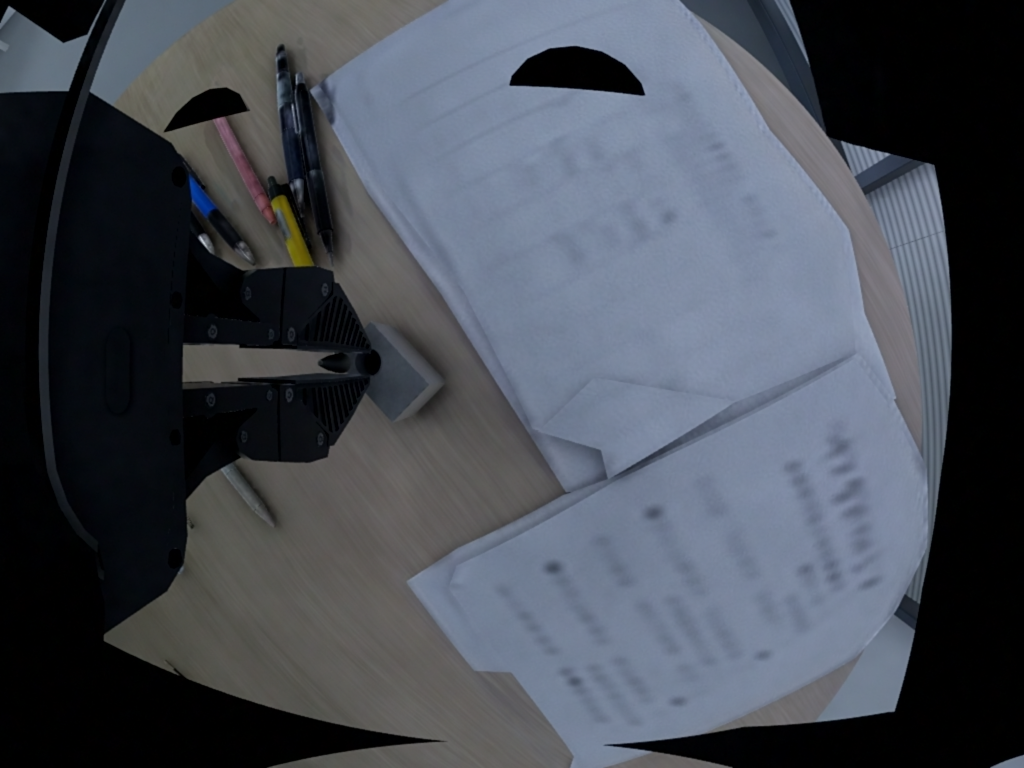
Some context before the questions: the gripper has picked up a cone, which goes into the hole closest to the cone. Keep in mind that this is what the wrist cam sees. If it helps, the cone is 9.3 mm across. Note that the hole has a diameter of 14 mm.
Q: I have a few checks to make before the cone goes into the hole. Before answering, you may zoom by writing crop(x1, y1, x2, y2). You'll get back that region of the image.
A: crop(310, 320, 410, 420)
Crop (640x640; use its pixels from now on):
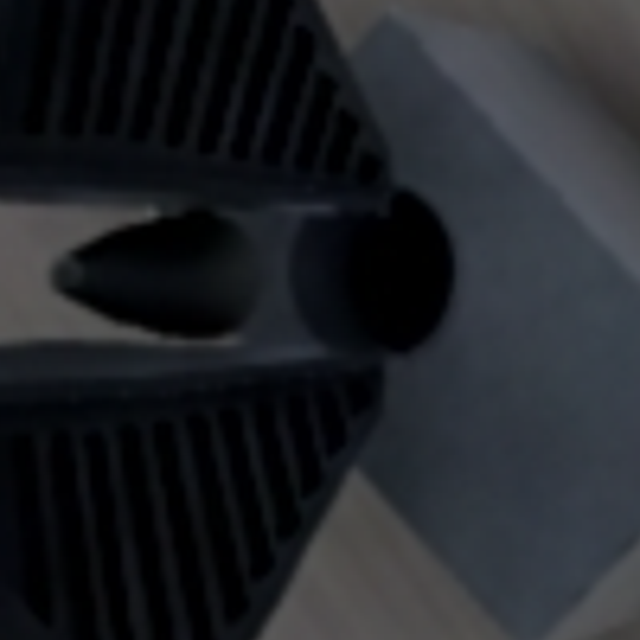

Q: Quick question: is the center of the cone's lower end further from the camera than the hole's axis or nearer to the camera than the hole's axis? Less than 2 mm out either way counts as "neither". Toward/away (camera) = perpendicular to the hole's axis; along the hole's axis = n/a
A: further

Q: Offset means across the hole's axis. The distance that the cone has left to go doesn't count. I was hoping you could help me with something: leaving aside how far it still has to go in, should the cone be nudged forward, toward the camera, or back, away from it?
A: forward

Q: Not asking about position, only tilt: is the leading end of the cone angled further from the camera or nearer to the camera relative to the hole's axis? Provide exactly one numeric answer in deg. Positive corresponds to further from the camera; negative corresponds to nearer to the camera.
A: -3
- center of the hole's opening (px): (370,271)
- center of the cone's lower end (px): (206,277)
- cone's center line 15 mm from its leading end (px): (101,275)
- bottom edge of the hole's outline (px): (369,363)
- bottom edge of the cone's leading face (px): (205,341)
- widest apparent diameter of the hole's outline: 184 px
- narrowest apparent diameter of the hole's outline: 165 px
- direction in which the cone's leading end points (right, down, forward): [0.14, -0.03, 0.99]
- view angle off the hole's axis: 23°
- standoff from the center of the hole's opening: 1.59 cm
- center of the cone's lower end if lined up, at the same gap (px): (285,269)
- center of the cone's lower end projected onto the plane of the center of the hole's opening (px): (295,277)
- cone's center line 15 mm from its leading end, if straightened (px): (110,276)
